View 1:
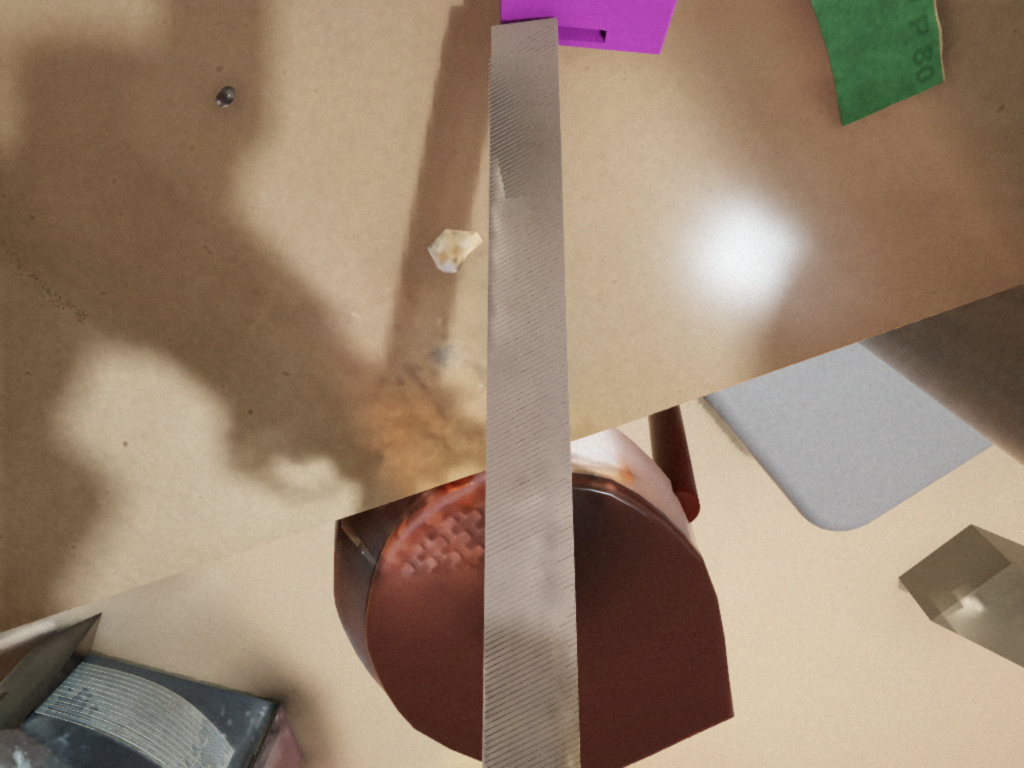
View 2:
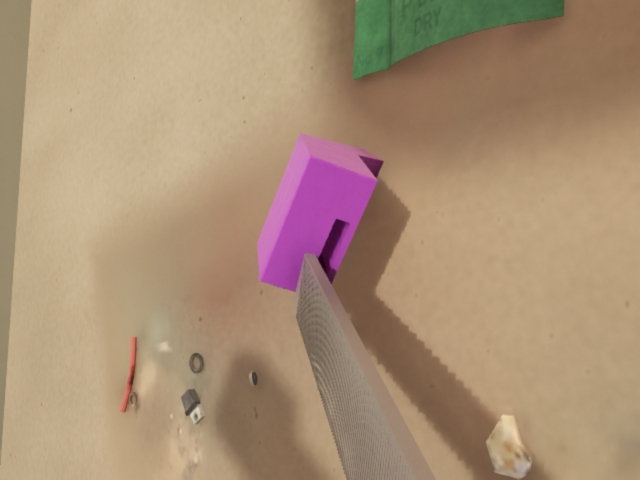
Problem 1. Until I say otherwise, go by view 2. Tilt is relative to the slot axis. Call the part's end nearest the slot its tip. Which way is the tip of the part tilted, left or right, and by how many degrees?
Left, 4 degrees

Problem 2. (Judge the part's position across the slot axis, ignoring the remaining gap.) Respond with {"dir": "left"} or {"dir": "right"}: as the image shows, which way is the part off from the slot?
{"dir": "left"}

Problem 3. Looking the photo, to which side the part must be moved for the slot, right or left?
Right

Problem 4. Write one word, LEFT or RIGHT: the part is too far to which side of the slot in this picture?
LEFT

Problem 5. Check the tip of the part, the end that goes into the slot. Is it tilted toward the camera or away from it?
Away from it

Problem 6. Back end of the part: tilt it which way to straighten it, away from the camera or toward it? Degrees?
Away from the camera, 4°

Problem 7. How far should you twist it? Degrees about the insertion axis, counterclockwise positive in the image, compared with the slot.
-7

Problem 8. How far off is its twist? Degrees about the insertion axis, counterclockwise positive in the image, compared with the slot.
+7

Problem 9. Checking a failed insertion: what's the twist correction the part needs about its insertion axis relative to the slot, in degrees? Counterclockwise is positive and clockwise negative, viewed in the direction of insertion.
-7°

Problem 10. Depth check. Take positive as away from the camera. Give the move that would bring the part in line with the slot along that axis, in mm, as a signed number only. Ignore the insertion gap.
-7.5

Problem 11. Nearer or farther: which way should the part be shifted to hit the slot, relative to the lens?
Nearer

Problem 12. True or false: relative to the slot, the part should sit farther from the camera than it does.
False
